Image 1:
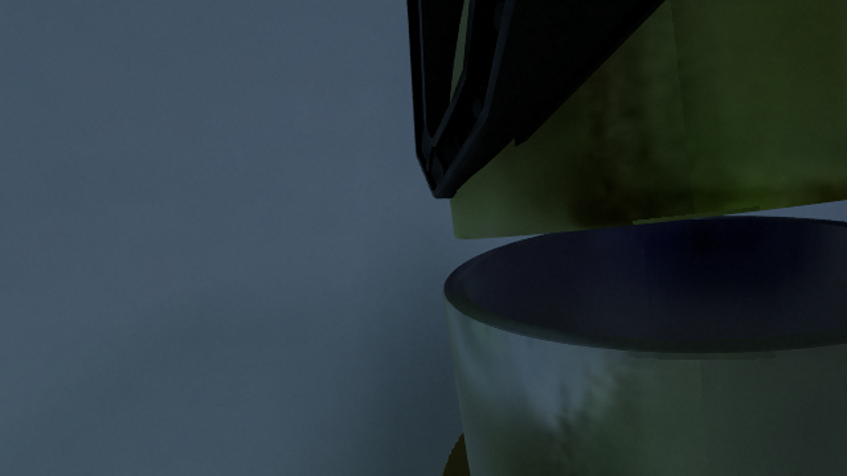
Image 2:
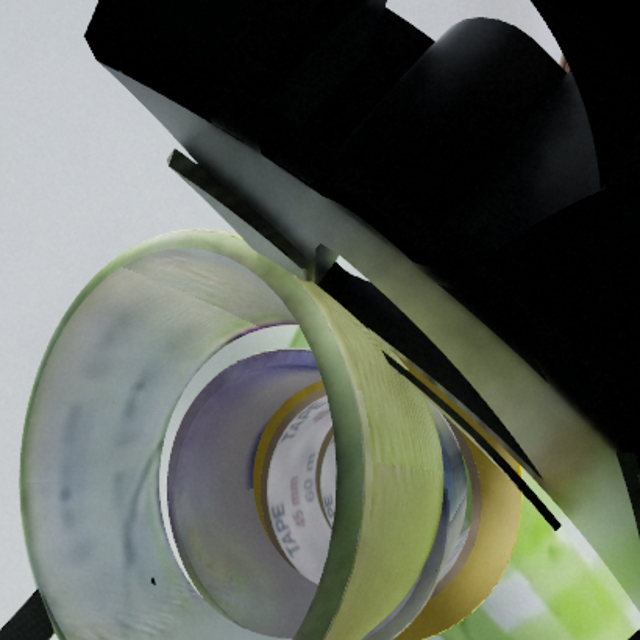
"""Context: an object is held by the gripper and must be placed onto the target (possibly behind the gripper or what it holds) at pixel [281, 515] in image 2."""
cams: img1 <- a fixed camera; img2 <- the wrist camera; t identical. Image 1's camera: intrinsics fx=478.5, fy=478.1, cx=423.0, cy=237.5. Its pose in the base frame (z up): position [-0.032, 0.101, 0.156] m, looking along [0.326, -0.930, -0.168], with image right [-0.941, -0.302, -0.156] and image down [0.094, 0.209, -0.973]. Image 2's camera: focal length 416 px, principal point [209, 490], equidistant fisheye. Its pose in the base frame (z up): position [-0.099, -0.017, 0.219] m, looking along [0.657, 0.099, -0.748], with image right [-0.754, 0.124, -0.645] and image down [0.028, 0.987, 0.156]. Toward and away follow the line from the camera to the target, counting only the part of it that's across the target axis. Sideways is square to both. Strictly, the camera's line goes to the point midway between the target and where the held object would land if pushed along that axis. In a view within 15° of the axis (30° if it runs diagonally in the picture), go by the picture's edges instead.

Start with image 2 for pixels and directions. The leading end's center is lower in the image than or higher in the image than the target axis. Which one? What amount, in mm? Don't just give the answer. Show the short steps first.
Leading end at [265, 481], target at [281, 515]
Gap along the axis ≈ 7.1 mm
Pushed straight on, it lands at [280, 477]
Its miss has a component of 36.7 px toward the top of the picture
Scale that way ≈ 3.96 px/mm
Offset = 36.7 / 3.96 = 9.3 mm
Answer: 9.3 mm higher
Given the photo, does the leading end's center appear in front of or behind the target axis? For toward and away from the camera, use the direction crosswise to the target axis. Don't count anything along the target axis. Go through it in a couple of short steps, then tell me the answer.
Image 2: leading end at [265, 481], target at [281, 515]
Image 1: leading end at [653, 214], target at [657, 259]
Let g be the gap along the axis, d the offset away from image 2's camera, and s the offset downward in image 2
s ≈ -9.3 mm
In image 2 it looks 0.5 mm out along the axis: 0.55 g + 0.83 d + 0.07 s = 0.5
In image 1 it looks 9.4 mm out along the axis: 0.97 g - 0.09 d - 0.24 s = 9.4
Solving: g = 7.1 mm, d = -3.3 mm
Answer: In front
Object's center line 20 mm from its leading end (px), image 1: [641, 118]
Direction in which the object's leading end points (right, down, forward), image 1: [0.13, 0.99, 0.02]
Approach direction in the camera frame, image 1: [0.16, 0.97, 0.17]
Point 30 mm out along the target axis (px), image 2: [204, 546]
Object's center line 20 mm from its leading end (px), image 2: [209, 480]
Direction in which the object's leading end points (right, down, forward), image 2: [0.67, -0.01, 0.74]
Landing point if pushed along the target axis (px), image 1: [655, 247]
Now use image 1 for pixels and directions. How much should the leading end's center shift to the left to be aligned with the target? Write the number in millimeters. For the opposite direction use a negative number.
-0.2
